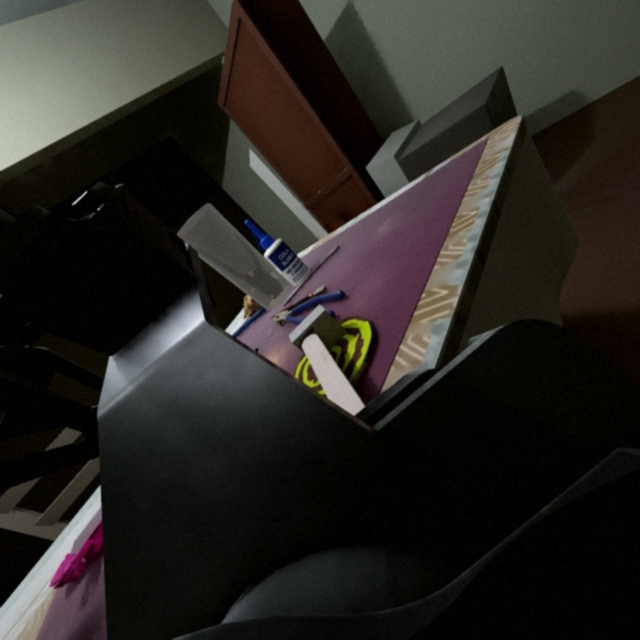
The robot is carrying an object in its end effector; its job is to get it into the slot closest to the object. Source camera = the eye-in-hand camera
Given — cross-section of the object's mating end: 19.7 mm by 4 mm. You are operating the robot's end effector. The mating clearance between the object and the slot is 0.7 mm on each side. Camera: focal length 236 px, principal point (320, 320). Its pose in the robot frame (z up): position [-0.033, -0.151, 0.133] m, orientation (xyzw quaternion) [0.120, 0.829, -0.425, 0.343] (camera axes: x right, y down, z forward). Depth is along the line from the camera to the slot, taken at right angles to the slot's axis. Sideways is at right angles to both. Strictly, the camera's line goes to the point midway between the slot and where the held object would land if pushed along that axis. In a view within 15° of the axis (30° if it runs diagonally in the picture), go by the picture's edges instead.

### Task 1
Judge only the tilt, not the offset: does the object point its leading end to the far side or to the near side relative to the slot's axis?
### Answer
near side

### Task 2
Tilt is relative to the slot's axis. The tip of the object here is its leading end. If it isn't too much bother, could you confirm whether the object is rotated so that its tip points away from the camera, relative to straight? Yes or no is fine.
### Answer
No

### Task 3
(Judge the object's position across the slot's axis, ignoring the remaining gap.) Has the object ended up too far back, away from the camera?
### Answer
Yes

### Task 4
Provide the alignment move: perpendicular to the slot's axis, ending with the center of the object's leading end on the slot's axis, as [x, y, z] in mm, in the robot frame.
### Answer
[-0.8, -0.4, 2.2]

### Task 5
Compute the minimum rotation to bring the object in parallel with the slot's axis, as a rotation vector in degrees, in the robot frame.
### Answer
[6, 3, 2]
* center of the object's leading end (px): (308, 338)
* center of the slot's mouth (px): (306, 335)
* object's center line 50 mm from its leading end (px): (324, 365)
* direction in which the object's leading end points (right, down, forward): [-0.32, -0.41, 0.86]
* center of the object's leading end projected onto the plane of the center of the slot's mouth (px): (307, 337)
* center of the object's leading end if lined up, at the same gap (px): (307, 336)
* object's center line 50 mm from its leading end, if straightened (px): (321, 360)
